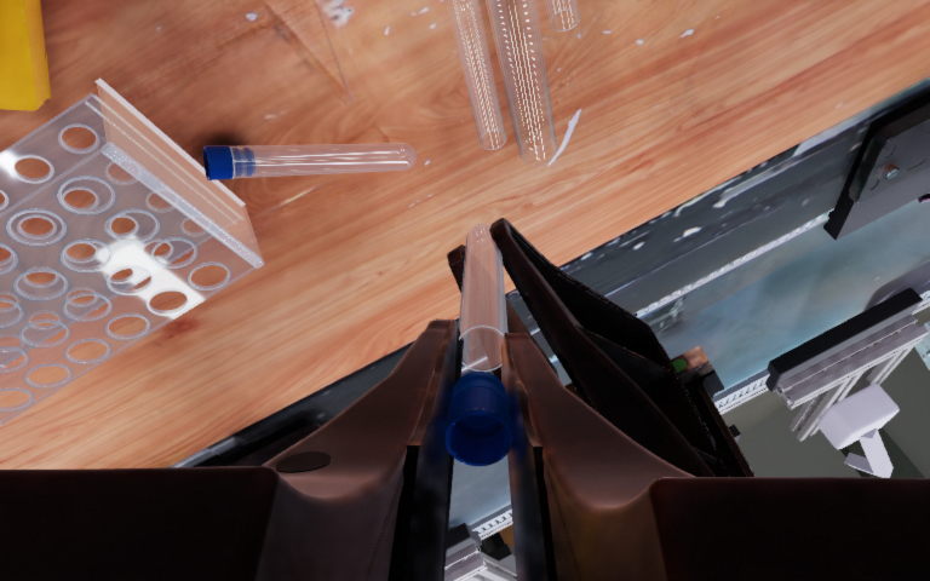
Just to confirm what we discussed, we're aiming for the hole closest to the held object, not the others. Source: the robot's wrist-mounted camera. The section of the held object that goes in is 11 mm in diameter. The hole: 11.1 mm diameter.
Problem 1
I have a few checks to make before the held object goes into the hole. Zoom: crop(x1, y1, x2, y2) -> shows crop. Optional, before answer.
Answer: crop(390, 280, 560, 450)
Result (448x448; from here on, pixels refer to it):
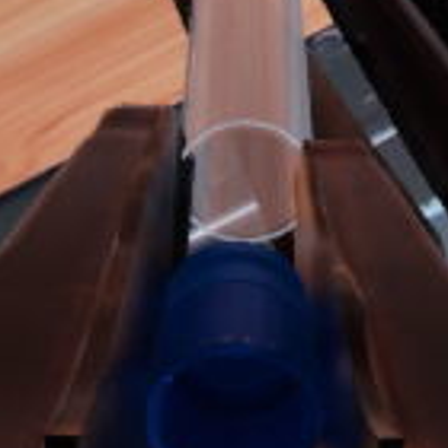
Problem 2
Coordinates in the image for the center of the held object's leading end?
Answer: (236, 289)
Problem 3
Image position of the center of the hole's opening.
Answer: (245, 183)
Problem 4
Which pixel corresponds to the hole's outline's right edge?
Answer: (312, 184)
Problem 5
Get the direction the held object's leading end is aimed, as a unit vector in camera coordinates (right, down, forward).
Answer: [0.03, -0.41, 0.91]
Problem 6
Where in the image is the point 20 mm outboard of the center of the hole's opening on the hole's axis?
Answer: (244, 315)
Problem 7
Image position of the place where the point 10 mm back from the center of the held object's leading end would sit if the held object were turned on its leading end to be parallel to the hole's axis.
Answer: (235, 363)
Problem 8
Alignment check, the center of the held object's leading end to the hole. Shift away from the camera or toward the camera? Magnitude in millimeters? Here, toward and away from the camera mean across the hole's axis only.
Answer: 2.7 mm toward
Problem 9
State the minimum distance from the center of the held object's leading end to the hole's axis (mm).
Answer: 2.7
